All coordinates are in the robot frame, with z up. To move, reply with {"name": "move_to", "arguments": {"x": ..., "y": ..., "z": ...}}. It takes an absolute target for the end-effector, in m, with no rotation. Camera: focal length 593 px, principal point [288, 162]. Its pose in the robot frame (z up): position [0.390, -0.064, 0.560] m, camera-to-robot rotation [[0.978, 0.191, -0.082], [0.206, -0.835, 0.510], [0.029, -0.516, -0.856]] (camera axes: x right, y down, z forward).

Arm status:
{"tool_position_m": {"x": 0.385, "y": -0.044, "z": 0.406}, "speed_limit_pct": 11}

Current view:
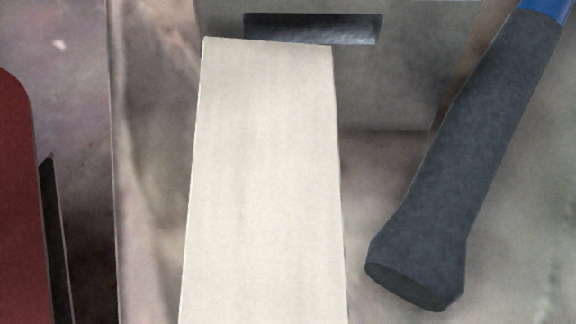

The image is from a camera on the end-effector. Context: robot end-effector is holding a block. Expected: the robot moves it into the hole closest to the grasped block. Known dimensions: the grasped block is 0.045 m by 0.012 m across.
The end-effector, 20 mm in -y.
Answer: {"name": "move_to", "arguments": {"x": 0.385, "y": -0.064, "z": 0.406}}
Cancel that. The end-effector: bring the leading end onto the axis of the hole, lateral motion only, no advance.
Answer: {"name": "move_to", "arguments": {"x": 0.400, "y": -0.041, "z": 0.412}}
